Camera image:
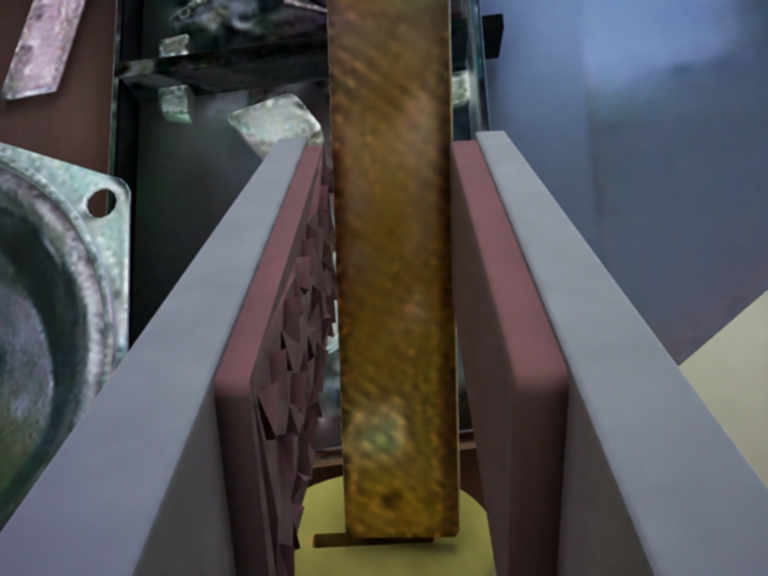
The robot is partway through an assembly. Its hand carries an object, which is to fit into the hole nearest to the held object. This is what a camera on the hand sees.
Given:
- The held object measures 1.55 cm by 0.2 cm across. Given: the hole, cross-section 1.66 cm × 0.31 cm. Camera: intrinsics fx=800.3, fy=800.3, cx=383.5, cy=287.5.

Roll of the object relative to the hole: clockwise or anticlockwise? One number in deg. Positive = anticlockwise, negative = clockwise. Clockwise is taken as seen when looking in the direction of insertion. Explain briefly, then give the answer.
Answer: Across its leading end, its midline runs from (346, 534) to (458, 543)
Matched to the hole, that would run from (344, 540) to (458, 537)
So it's rolled about 10° clockwise
=> -10

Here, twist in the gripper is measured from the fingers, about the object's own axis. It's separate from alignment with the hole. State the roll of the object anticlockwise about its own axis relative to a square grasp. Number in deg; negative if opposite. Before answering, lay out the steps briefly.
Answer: Across its leading end, its midline runs from (346, 534) to (458, 543)
Square in the fingers, that would run from (344, 540) to (458, 537)
So it's rolled about 10° clockwise
=> -10

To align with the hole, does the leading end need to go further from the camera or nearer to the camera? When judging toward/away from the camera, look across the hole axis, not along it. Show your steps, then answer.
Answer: Leading end at (401, 538), hole at (373, 538)
Gap along the axis ≈ 0.9 mm
Pushed straight in, it lands at (401, 544)
Its miss has a component of 8.7 px nearer to the camera
Scale that way ≈ 4.66 px/mm
Offset = 8.7 / 4.66 = 1.9 mm
=> further

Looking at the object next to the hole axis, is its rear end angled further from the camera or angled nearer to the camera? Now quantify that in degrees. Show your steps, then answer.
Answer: If it were straight, the object would be seen about 53° from end-on
It's seen about 59° from end-on
Its rear end leans 59 - 53 = 6° further from the camera, so its leading end points nearer to the camera
=> further, 6 degrees

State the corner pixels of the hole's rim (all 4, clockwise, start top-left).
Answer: (313, 534), (433, 528), (434, 542), (311, 548)

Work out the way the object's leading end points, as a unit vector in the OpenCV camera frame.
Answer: [0.03, 0.97, 0.23]

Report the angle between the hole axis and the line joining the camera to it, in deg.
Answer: 53 degrees

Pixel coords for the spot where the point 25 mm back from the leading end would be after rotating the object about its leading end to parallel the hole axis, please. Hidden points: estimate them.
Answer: (389, 369)

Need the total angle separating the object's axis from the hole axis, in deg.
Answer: 6 degrees
